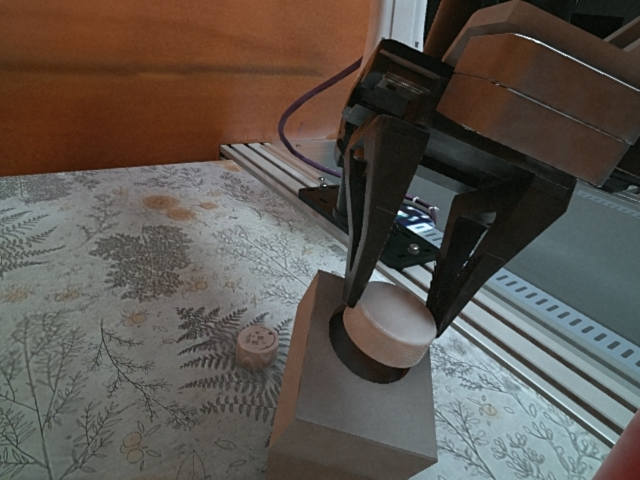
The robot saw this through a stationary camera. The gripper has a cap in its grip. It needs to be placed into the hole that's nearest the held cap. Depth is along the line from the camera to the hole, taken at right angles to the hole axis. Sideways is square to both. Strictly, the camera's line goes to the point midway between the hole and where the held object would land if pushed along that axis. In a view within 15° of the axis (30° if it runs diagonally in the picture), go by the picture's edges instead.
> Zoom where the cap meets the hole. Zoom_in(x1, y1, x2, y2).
zoom_in(290, 240, 460, 410)
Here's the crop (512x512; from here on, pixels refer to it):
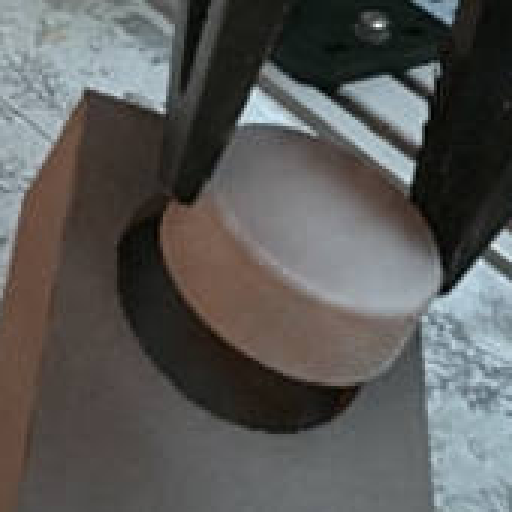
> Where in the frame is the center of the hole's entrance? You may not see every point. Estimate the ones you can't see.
[246, 297]
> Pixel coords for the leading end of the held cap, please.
[281, 276]
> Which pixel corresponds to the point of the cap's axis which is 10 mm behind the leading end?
[311, 230]
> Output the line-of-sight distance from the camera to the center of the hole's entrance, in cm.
20.1 cm
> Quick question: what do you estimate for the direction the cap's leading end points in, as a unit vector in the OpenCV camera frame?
[-0.37, 0.79, 0.49]
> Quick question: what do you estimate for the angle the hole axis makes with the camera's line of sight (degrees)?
41°
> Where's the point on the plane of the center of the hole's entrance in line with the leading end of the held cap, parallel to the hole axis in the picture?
[267, 291]
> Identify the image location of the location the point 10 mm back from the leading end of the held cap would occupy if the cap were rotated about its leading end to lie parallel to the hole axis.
[312, 241]
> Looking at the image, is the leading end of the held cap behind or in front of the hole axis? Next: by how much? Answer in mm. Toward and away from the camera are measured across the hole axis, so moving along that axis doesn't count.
behind, 3.8 mm
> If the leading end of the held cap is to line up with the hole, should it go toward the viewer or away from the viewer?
toward
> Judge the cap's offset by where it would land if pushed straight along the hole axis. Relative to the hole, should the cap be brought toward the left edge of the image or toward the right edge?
It should be brought toward the left edge.
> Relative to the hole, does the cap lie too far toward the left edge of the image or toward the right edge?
It lies too far toward the right edge.
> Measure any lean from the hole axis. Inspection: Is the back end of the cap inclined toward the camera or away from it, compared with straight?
The back end is inclined 11° away from the camera.
